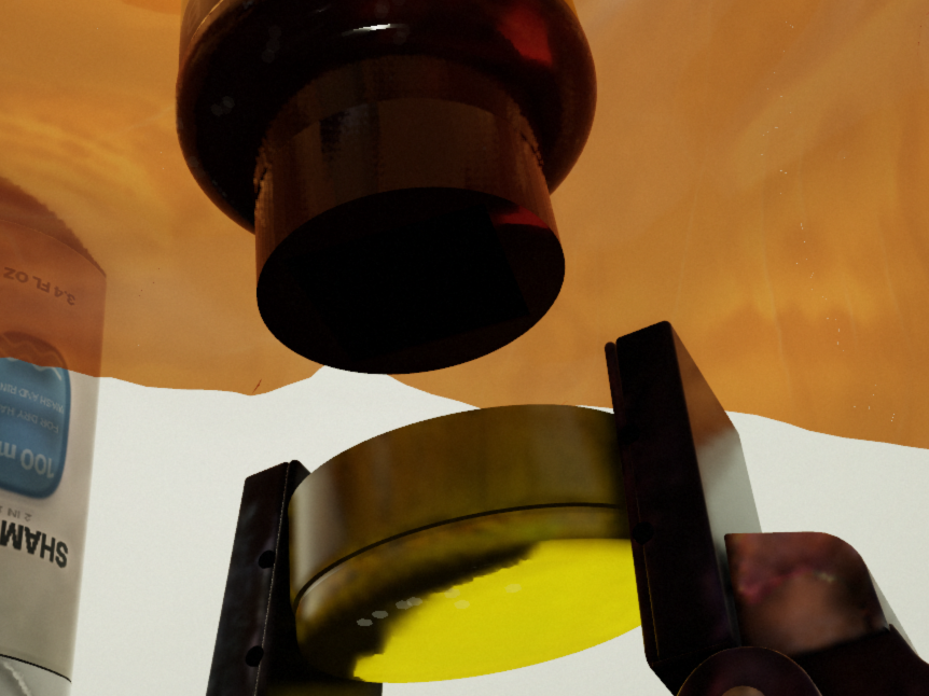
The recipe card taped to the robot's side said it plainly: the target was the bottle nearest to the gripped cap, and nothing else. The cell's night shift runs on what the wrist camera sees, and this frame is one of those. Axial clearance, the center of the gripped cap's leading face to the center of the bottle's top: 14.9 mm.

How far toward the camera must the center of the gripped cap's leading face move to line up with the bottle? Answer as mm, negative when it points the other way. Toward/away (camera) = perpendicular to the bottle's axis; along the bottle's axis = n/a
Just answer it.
17.3
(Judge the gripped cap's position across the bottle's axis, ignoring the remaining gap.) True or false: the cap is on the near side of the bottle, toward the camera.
False
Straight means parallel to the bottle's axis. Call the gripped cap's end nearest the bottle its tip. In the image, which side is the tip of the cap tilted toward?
Left
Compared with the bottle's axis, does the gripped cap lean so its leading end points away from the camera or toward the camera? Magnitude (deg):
Toward, 5 degrees
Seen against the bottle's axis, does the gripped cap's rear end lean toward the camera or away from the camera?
Away
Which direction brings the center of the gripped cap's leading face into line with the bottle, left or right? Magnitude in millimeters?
Left, 3.4 mm
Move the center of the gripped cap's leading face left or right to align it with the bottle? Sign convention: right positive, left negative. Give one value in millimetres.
-3.4
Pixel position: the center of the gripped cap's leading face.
[472, 489]
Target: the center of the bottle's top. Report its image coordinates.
[412, 290]
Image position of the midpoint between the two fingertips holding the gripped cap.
[485, 446]
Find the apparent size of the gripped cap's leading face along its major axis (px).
369 px
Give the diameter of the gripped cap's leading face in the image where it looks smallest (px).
140 px
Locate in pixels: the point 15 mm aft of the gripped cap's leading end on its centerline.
[498, 630]
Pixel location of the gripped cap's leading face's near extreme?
[464, 410]
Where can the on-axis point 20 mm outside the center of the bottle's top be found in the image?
[434, 461]
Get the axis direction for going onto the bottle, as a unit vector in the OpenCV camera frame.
[-0.14, -0.75, 0.65]
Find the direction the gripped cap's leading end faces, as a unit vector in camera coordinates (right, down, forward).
[-0.17, -0.79, 0.58]
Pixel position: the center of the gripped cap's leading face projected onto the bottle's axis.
[428, 414]
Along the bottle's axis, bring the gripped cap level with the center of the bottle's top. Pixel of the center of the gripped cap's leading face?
[455, 373]
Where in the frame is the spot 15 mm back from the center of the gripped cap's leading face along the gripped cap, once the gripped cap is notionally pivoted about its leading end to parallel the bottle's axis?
[492, 627]
